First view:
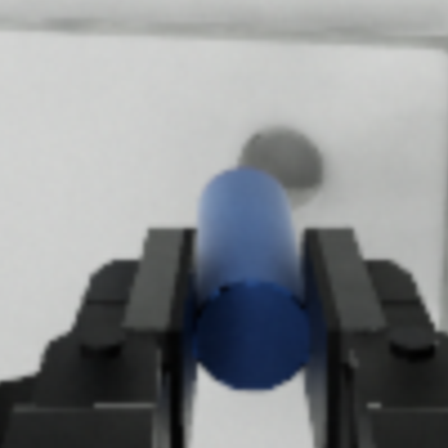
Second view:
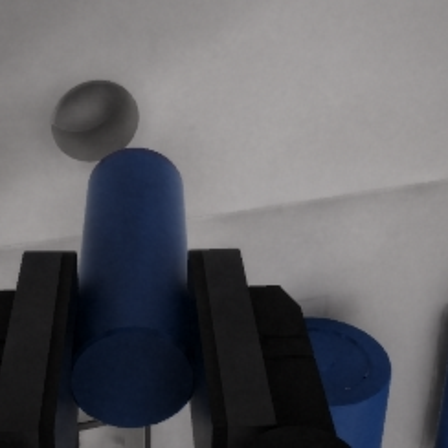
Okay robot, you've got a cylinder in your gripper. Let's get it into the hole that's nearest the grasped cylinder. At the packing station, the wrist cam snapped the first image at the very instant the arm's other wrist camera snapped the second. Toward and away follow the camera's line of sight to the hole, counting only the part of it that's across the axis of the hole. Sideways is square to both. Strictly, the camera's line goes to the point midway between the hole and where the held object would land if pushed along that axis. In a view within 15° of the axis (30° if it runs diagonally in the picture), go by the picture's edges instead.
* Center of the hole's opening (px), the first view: [280, 169]
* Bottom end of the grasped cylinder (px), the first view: [243, 210]
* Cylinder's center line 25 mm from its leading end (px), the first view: [245, 265]
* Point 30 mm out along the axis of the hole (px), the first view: [241, 217]
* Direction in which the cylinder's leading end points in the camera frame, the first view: [0.03, -0.29, 0.96]
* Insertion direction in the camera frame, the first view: [0.29, -0.27, 0.92]
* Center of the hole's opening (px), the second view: [95, 122]
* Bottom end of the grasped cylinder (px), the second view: [135, 188]
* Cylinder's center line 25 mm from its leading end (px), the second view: [136, 269]
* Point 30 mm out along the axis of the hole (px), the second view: [138, 197]
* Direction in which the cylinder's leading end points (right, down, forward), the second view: [-0.06, -0.47, 0.88]
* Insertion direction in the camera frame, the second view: [-0.32, -0.46, 0.83]
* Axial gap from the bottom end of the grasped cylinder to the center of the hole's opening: 26.8 mm
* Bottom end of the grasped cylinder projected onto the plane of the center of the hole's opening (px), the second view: [97, 122]
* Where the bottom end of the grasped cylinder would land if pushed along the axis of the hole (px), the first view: [278, 168]
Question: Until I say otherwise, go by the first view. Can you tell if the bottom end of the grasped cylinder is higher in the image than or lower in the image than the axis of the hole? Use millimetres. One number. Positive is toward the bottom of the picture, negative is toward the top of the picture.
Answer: -0.2
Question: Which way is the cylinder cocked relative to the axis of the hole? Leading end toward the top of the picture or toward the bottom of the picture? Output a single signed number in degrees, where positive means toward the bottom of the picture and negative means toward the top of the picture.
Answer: -1
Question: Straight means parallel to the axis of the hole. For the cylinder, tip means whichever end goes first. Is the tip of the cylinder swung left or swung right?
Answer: It's swung left.
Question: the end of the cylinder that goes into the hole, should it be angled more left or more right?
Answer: right
